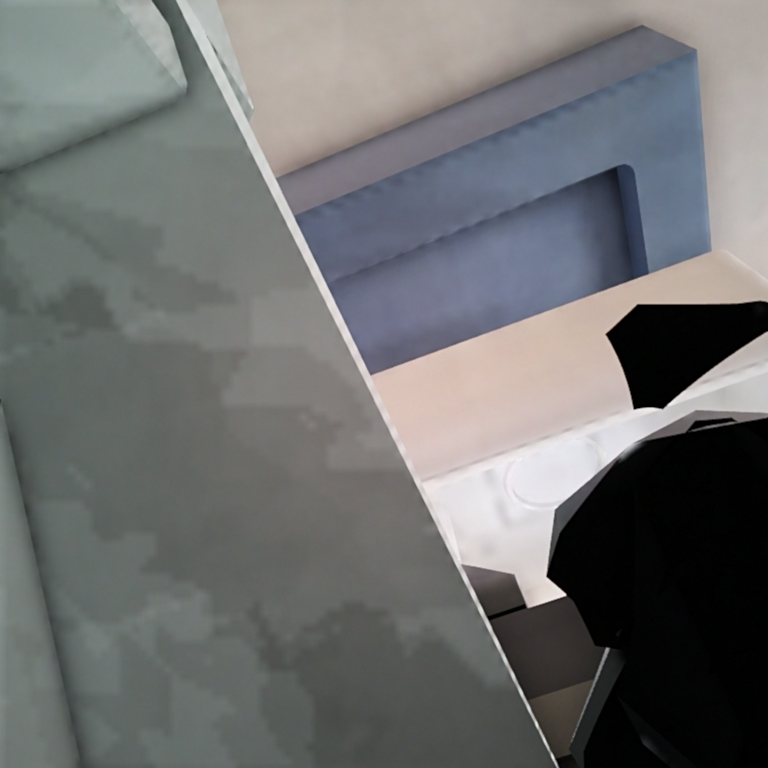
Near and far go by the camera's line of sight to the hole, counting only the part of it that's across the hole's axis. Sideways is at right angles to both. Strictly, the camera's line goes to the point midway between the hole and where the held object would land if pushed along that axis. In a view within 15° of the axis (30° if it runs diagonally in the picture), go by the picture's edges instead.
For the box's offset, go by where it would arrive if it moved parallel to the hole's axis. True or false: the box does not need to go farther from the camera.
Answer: True
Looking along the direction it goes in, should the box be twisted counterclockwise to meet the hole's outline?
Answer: Yes.
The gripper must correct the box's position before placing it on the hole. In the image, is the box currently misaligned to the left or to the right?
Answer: To the right
